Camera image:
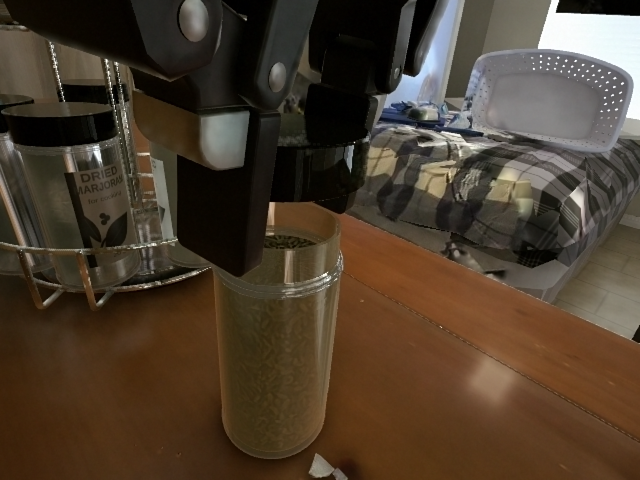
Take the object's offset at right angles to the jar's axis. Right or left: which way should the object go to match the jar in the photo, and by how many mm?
Left, 1 mm
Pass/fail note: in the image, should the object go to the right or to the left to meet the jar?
To the left
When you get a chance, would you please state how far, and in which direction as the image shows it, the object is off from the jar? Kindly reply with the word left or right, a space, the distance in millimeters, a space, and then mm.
right 1 mm
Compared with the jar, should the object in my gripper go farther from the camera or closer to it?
It should go farther from the camera.
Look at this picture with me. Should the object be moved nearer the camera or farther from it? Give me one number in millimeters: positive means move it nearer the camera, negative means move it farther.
-8 mm
